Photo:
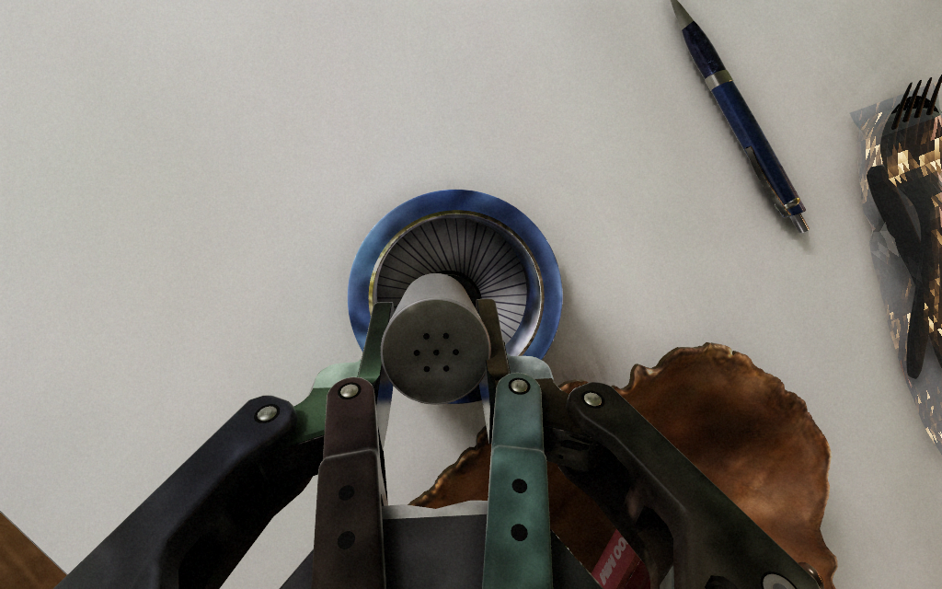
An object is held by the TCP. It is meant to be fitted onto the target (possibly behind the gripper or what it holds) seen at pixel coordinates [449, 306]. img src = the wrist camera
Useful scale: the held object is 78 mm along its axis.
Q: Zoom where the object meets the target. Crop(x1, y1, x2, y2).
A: crop(360, 230, 520, 390)
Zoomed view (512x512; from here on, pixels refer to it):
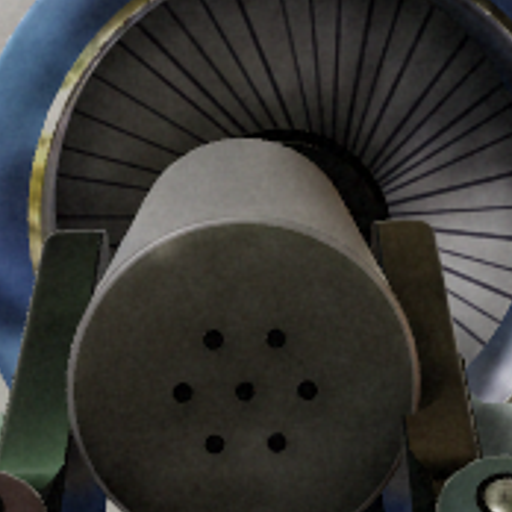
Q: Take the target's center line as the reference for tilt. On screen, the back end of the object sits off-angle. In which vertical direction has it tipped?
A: Down
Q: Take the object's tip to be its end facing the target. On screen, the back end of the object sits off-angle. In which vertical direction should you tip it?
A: Up
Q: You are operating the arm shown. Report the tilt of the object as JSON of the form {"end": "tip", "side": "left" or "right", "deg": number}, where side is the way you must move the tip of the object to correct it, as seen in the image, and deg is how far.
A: {"end": "tip", "side": "left", "deg": 3}
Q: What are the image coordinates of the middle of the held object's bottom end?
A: (243, 245)
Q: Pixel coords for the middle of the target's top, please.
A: (287, 243)
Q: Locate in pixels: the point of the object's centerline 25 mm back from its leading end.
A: (244, 278)
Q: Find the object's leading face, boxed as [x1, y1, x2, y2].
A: [135, 139, 350, 350]
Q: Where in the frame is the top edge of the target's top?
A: (286, 142)
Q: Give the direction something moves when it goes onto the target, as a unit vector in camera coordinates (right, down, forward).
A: [-0.14, -0.10, 0.99]
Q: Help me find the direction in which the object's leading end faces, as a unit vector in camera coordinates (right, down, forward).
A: [-0.08, -0.14, 0.99]
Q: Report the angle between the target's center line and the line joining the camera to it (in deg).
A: 9
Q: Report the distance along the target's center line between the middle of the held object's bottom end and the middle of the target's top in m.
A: Unclear from nearly end-on: probably 0.000 to 0.020 m. A side view would settle it.
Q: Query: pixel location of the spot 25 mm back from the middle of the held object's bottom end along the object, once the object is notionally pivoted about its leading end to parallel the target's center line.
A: (254, 271)
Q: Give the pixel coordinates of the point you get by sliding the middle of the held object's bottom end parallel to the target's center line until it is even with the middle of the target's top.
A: (243, 244)
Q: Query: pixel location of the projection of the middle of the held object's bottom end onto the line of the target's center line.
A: (288, 245)
